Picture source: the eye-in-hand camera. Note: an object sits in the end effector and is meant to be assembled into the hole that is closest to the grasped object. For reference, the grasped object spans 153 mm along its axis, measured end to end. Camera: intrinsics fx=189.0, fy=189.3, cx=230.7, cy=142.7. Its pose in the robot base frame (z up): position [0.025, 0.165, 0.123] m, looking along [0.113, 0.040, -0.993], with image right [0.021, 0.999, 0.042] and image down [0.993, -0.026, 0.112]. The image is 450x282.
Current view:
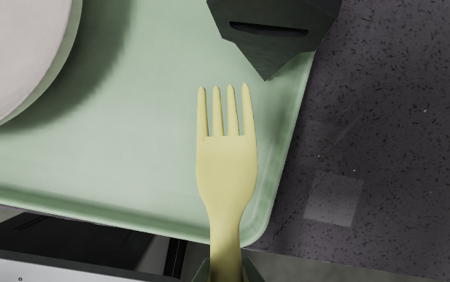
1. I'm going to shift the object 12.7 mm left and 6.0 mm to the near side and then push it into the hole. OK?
No. That move goes the wrong way. Swing the object's tail end 14.0 deg left, pivoting on its leading end. Move the object 12.7 mm right and 6.0 mm to the near side. Then slide it straight in.

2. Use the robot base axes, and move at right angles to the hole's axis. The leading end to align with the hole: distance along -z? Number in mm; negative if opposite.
-6.5

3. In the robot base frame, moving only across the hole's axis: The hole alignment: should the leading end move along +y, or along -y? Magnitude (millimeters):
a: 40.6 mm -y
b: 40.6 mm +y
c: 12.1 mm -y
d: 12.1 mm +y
d

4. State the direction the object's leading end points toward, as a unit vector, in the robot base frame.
[-1.00, -0.02, 0.01]

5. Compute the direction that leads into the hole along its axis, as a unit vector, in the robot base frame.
[-0.97, 0.22, 0.00]
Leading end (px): (223, 85)
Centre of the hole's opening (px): (267, 30)
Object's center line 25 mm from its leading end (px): (225, 145)
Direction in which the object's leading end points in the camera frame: [-0.04, -0.99, -0.12]
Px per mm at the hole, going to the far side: 1.4
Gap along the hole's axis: 21.5 mm
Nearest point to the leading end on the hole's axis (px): (255, 88)
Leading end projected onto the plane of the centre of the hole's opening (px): (233, 31)
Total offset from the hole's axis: 14.0 mm
